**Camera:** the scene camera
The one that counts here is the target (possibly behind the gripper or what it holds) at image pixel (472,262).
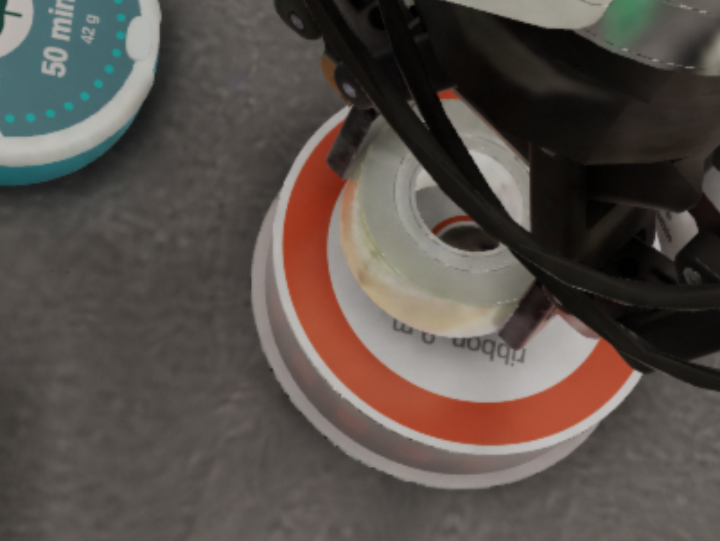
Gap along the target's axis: 12.4 mm
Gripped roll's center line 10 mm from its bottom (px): (465, 221)
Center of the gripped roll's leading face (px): (453, 238)
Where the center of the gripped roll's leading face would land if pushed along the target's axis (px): (439, 259)
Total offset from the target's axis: 8.5 mm
